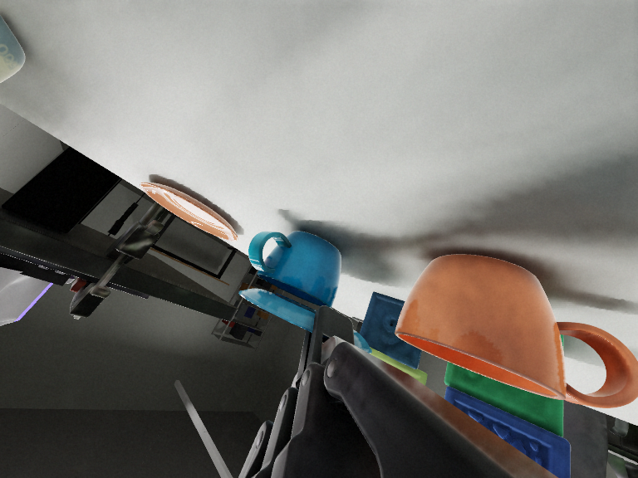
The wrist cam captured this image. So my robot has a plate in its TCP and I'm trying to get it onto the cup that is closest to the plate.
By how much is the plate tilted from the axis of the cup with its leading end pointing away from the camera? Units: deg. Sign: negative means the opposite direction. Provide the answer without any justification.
-3.7
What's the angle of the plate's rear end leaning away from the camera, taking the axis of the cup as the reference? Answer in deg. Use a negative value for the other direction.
3.7
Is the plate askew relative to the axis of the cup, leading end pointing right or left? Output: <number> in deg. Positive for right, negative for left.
-0.8
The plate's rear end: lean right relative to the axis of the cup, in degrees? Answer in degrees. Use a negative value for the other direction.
0.8
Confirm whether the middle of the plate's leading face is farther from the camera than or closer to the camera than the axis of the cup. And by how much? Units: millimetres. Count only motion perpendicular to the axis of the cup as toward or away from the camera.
Can't tell exactly from this view: probably between 7.0 mm closer and 23.0 mm farther. A closer look or another angle would help.
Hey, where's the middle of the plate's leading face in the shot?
(309,307)
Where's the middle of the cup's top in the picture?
(293,291)
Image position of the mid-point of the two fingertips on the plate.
(329,319)
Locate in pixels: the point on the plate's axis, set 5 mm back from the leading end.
(306,314)
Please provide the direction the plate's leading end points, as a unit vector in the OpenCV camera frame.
[0.39, -0.88, 0.28]
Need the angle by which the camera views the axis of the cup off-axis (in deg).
85.1°
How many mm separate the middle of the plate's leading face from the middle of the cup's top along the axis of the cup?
5.2 mm
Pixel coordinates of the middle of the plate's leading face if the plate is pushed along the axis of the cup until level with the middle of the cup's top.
(312,300)
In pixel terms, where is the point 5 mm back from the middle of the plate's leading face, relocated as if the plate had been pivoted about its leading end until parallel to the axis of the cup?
(306,314)
